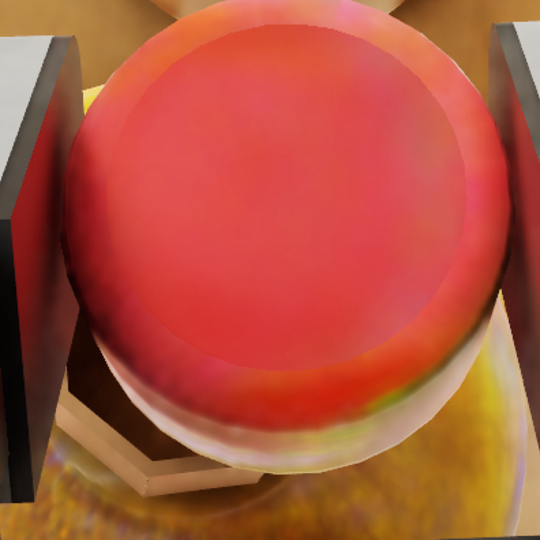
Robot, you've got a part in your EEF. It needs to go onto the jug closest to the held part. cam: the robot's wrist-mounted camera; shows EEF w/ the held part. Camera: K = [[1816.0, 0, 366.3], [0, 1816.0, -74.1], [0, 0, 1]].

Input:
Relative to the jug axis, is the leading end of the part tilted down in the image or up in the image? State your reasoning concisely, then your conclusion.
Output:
Leading end at [292, 266]
20 mm back along its center line: [288, 197]
If it were straight, that would be at [315, 207]
The difference has a component of 9.7 px up in the image
At about 12.53 px/mm, that's 9.7 / 12.53 = 0.8 mm
Its top leans asin(0.8 / 20) = 2° that way, so its leading end points down in the image
=> Down
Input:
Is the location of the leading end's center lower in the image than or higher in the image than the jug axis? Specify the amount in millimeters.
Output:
Higher, 0.7 mm
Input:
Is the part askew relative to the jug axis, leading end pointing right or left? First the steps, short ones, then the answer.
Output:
Leading end at [292, 266]
20 mm back along its center line: [288, 197]
If it were straight, that would be at [315, 207]
The difference has a component of 27.4 px left
At about 12.8 px/mm, that's 27.4 / 12.8 = 2.1 mm
Its top leans asin(2.1 / 20) = 6° that way, so its leading end points right
=> Right
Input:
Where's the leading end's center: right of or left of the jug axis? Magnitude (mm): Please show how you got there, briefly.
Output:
Leading end at [292, 266], jug at [195, 322]
Gap along the axis ≈ 21.6 mm
Pushed straight on, it lands at [272, 317]
Its miss has a component of 76.9 px right
Scale that way ≈ 10.18 px/mm
Offset = 76.9 / 10.18 = 7.6 mm
=> Right, 7.6 mm
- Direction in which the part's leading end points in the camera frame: [-0.02, 0.44, 0.90]
